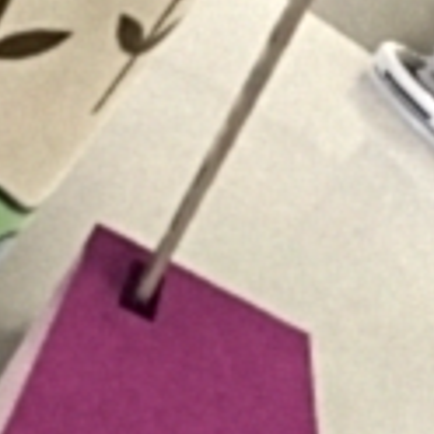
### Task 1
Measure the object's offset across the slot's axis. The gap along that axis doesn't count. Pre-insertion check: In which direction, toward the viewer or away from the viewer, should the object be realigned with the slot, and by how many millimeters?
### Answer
Away from the viewer, 3 mm
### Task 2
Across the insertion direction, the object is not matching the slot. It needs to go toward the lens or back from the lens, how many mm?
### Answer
Back from the lens, 3 mm.
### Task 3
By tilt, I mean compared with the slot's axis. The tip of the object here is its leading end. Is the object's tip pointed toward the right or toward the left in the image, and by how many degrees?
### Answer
Toward the right, 5°
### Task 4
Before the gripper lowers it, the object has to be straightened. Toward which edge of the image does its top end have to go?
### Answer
Right
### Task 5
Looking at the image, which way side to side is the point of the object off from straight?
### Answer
Right
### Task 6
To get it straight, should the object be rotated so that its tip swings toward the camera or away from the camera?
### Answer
Toward the camera
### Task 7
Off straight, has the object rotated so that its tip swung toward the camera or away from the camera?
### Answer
Away from the camera
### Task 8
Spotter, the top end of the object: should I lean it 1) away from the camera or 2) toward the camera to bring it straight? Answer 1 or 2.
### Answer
1
